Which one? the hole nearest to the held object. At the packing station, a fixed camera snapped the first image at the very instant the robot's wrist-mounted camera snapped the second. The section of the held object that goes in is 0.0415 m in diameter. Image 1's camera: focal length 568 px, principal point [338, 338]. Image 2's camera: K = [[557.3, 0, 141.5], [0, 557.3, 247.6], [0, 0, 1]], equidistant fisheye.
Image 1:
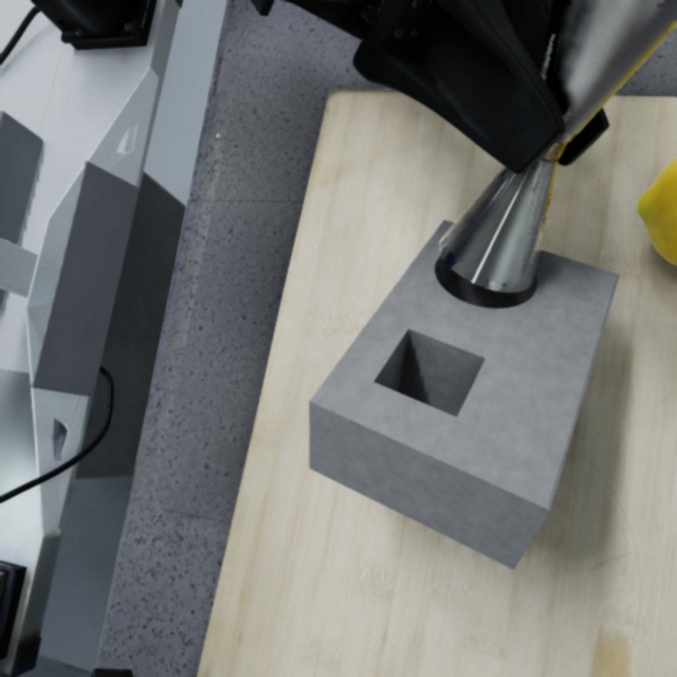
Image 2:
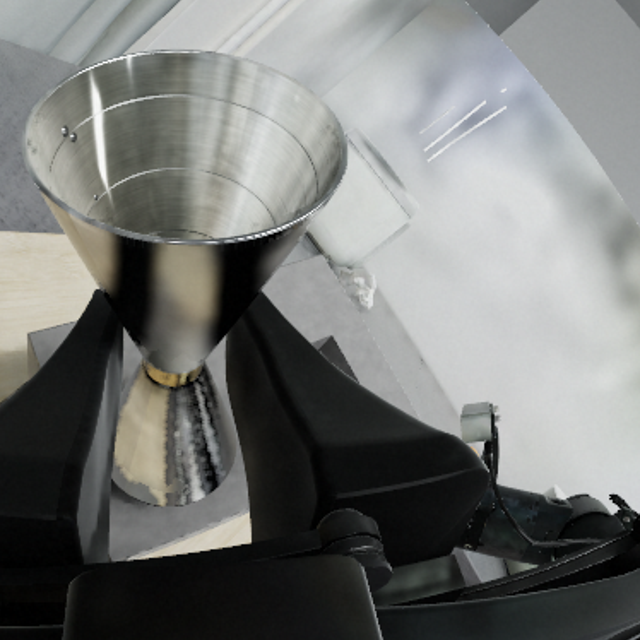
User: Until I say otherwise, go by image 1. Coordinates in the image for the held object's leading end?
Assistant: [486, 260]
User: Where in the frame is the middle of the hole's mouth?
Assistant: [485, 274]
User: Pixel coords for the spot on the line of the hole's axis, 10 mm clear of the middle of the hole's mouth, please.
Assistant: [490, 255]
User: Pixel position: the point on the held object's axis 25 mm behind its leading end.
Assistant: [512, 208]
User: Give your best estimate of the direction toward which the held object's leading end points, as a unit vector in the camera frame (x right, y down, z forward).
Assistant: [-0.23, 0.71, 0.66]
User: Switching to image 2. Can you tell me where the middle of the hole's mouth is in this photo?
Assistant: [166, 441]
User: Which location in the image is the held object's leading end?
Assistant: [168, 441]
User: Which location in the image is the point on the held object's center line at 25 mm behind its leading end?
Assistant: [170, 405]
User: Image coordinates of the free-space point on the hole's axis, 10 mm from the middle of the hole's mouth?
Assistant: [173, 431]
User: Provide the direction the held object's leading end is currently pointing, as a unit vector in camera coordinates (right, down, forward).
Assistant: [0.02, 0.67, 0.74]
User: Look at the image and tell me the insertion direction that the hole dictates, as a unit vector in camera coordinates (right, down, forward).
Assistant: [-0.16, 0.59, 0.79]
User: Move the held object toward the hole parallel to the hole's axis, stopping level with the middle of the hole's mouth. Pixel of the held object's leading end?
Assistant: [164, 446]
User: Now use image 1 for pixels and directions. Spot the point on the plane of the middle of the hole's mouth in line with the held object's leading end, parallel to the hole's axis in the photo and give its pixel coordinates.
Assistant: [483, 271]
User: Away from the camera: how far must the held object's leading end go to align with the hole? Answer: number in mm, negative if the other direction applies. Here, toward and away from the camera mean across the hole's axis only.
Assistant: -1.4
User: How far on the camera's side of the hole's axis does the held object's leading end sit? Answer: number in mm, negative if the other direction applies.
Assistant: -1.4
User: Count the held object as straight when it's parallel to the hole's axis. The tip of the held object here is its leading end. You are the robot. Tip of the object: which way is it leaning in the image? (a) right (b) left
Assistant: b
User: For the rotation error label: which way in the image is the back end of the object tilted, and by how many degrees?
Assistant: Right, 10°
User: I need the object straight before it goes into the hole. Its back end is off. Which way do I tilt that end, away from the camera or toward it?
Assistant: Toward the camera.
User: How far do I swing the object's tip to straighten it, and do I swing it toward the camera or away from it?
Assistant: 6°, away from the camera
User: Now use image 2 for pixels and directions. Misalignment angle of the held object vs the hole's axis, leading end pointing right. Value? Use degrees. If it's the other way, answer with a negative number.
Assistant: 10
